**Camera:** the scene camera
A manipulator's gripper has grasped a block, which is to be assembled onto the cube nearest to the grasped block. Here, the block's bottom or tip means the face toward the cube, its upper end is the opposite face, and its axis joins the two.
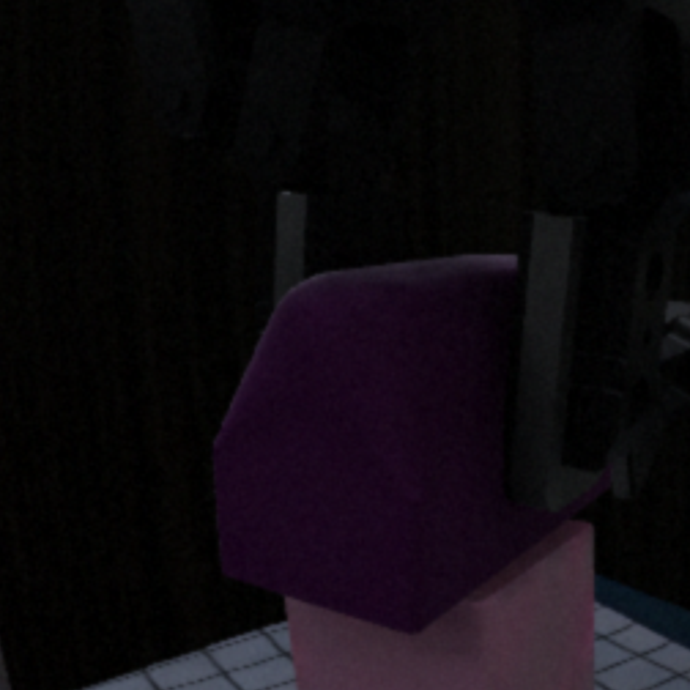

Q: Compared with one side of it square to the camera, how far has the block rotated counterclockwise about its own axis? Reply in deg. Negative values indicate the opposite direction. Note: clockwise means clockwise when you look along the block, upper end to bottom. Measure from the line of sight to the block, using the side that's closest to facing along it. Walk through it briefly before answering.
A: Across its bottom, its midline runs from (350, 502) to (532, 549)
Square to the camera, that would run from (331, 521) to (542, 528)
So it's rolled about 30° clockwise
So: -30
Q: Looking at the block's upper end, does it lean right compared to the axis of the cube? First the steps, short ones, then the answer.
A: Bottom at (436, 525)
30 mm back along its center line: (445, 321)
If it were straight, that would be at (429, 319)
The difference has a component of 16.1 px right
At about 7.25 px/mm, that's 16.1 / 7.25 = 2.2 mm
Its upper end leans asin(2.2 / 30) = 4° that way, so its bottom points left
So: Yes
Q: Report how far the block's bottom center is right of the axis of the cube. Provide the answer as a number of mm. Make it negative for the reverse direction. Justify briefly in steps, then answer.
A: Bottom at (436, 525), cube at (442, 539)
Gap along the axis ≈ 2.2 mm
Pushed straight on, it lands at (437, 539)
Its miss has a component of 4.4 px left
Scale that way ≈ 6.81 px/mm
Offset = 4.4 / 6.81 = 0.6 mm
So: -0.6
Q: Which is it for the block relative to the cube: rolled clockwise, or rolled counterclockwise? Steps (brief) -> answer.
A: Across its bottom, its midline runs from (350, 502) to (532, 549)
Matched to the cube, that would run from (351, 502) to (531, 550)
So it's rolled about 2° counterclockwise
So: Counterclockwise
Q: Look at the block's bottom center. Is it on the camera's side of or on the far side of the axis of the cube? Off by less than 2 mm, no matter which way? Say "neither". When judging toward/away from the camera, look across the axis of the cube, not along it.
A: neither
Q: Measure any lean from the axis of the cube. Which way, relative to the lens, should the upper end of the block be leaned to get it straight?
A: Away from the lens
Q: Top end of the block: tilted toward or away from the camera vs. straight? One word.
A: toward
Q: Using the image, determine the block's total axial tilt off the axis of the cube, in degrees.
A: 6 deg
